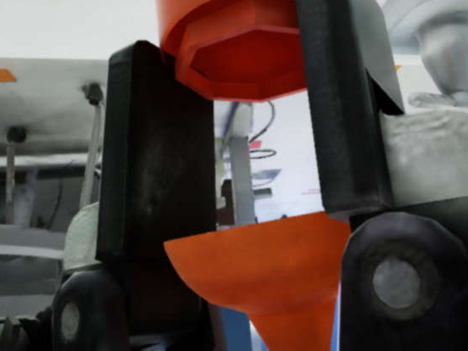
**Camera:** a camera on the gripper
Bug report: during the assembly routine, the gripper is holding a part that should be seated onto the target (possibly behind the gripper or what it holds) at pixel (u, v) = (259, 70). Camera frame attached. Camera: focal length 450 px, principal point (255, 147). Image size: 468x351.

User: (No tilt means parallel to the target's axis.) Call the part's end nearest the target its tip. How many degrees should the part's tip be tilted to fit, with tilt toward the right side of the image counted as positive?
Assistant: 4°
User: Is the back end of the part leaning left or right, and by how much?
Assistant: Right, 4°
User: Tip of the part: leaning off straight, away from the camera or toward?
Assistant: Toward
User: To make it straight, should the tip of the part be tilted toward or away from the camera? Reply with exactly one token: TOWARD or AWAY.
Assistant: AWAY
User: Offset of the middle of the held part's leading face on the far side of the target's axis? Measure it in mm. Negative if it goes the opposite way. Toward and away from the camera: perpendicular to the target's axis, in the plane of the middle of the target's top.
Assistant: 0.0
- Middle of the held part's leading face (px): (274, 218)
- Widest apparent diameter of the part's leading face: 227 px
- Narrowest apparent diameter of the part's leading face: 2 px
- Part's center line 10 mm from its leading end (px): (285, 281)
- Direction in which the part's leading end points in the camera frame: [-0.16, -0.97, 0.16]
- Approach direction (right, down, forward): [-0.09, -0.95, 0.30]
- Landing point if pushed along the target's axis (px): (258, 70)
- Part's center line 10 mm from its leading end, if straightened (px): (281, 283)
